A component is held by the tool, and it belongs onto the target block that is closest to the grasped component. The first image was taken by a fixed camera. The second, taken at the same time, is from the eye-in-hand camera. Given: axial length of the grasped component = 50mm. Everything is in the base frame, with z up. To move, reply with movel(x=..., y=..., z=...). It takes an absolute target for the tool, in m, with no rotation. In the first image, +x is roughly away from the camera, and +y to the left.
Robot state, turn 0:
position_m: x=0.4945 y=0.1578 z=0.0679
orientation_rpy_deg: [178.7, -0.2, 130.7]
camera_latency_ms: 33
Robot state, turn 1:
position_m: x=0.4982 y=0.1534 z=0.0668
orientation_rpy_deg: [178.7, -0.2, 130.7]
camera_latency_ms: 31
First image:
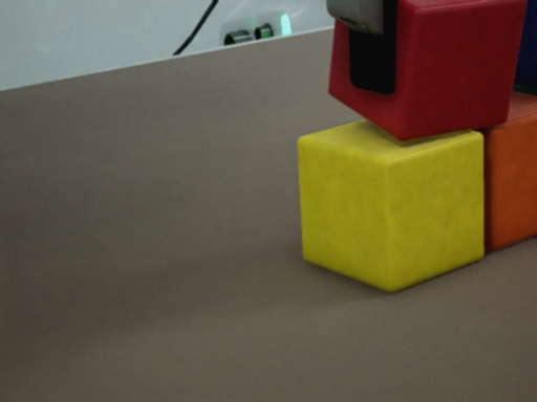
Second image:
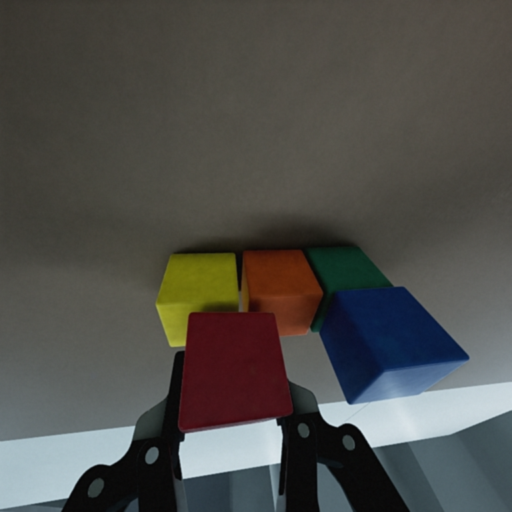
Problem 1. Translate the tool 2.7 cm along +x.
movel(x=0.5252, y=0.1534, z=0.0668)

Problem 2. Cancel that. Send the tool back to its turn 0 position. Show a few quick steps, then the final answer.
Now at x=0.4982 y=0.1534 z=0.0668
Move by x=-0.0037 y=0.0044 z=0.0011
x: 0.4982 - 0.0037 = 0.4945
y: 0.1534 + 0.0044 = 0.1578
z: 0.0668 + 0.0011 = 0.0679
=> movel(x=0.4945, y=0.1578, z=0.0679)
